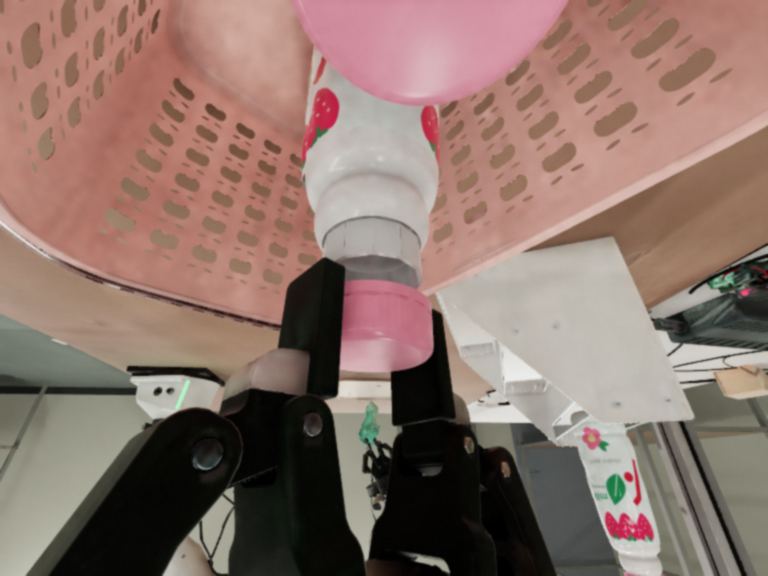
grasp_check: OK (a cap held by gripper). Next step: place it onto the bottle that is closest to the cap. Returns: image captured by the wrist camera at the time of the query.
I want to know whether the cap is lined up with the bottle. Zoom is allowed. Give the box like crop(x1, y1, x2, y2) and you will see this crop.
crop(230, 210, 440, 420)
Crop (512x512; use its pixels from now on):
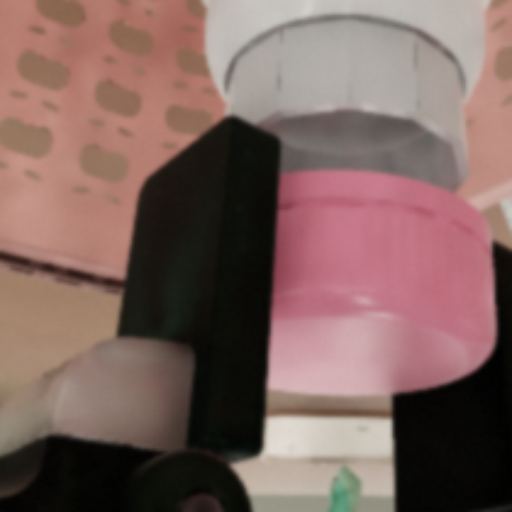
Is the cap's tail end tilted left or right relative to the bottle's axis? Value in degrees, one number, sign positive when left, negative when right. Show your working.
Leading end at [343, 243]
10 mm back along its center line: [341, 312]
If it were straight, that would be at [342, 312]
The difference has a component of 1.4 px left
At about 7.64 px/mm, that's 1.4 / 7.64 = 0.2 mm
Its tail end leans asin(0.2 / 10) = 1° that way, so its leading end points right
Final answer: 1
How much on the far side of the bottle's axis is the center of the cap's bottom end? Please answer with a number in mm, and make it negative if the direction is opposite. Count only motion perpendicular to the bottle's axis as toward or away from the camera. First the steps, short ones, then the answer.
Leading end at [343, 243], bottle at [346, 176]
Gap along the axis ≈ 8.7 mm
Pushed straight on, it lands at [344, 188]
Its miss has a component of 12.4 px away from the camera
Scale that way ≈ 3.58 px/mm
Offset = 12.4 / 3.58 = 3.5 mm
Final answer: 3.5
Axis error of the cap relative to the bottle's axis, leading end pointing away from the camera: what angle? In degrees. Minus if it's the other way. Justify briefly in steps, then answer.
If it were straight, the cap would be seen about 64° from end-on
It's seen about 65° from end-on
Its tail end leans 65 - 64 = 1° away from the camera, so its leading end points towards the camera
Final answer: -1
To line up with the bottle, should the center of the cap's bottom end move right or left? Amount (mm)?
right, 0.2 mm
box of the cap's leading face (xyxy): [195, 169, 491, 296]
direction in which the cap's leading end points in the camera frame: [0.01, -0.88, 0.48]
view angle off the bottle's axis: 59°
